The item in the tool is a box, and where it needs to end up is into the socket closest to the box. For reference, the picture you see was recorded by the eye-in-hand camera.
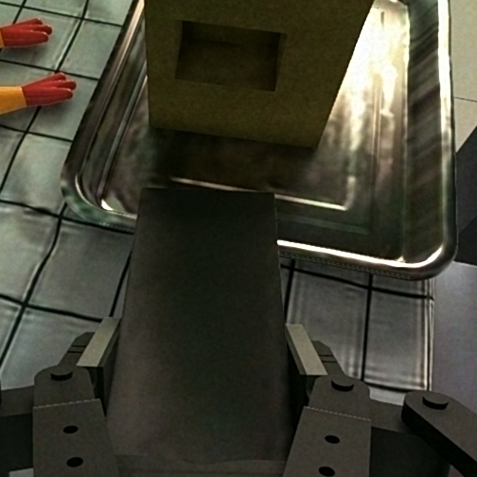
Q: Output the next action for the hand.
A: Swing the box's rear end 3° left and 13° away from the camera, pivoting on its leading end. Roll it 3° clockwise, as seen from its rear end. Then guide it straight in.

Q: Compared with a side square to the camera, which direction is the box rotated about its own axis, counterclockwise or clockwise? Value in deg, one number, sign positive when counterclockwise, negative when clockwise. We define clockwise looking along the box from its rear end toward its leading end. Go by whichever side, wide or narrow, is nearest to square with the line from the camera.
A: 0

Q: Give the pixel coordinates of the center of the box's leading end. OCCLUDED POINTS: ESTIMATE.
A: (207, 219)

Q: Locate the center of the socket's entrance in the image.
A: (227, 57)

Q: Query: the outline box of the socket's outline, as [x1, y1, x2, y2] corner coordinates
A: [173, 19, 288, 92]

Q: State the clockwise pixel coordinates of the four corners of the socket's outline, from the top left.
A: (174, 19), (288, 33), (274, 92), (173, 79)

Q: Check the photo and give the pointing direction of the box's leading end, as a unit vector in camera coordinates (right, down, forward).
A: [0.04, -0.78, 0.63]

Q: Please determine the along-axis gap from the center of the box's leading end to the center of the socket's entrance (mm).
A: 90

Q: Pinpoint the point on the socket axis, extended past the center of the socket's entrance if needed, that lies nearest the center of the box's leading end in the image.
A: (207, 218)

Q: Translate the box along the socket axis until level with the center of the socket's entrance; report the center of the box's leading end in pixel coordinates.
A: (227, 58)
